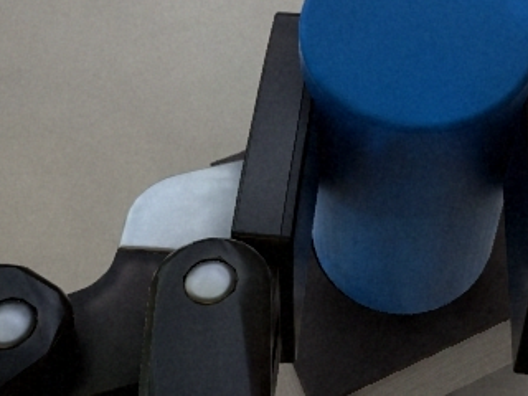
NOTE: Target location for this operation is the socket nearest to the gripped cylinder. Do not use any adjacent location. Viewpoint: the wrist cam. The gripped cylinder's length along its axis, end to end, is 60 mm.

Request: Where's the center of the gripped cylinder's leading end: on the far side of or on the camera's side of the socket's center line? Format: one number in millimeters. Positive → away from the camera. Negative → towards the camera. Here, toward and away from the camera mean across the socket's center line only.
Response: -3.9
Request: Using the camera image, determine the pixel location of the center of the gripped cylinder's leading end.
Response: [403, 226]
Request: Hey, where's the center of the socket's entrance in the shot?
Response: [399, 225]
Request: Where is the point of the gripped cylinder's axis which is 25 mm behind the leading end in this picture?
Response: [409, 156]
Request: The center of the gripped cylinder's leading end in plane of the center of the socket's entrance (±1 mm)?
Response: no
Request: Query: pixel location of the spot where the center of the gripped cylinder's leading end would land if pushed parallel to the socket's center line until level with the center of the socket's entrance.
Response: [397, 248]
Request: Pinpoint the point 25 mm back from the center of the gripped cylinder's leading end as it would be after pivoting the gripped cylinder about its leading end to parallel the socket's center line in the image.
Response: [422, 158]
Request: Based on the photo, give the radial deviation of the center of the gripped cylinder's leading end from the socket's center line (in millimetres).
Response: 4.0
